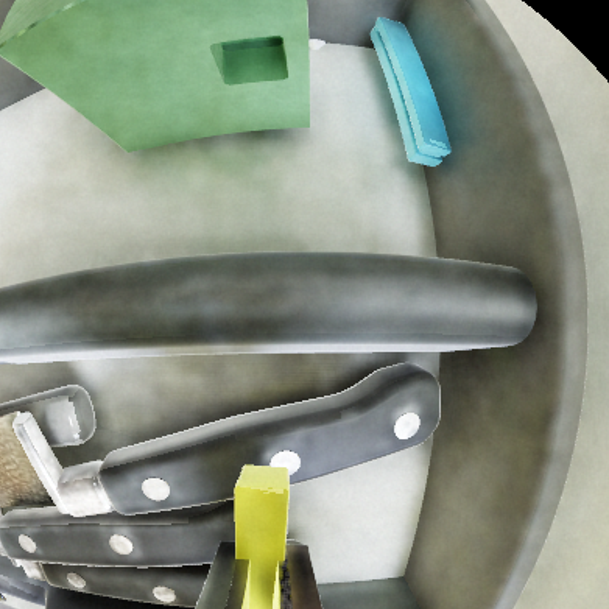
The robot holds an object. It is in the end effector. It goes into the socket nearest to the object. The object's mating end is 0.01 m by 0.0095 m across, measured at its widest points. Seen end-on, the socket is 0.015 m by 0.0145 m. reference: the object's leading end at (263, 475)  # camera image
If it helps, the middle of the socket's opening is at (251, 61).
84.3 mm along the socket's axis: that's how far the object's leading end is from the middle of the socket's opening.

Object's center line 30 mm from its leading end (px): (259, 591)
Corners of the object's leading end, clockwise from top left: (241, 463), (290, 465), (289, 489), (233, 486)
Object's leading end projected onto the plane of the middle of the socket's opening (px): (247, 57)
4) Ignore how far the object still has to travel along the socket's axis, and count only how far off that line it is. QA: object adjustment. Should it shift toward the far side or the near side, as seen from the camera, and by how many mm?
Far side, 1.5 mm
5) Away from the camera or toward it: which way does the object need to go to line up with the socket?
away
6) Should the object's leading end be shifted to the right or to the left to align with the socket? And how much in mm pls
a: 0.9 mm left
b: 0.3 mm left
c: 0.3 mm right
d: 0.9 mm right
d
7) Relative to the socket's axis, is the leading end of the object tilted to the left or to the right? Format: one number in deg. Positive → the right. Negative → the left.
1.2
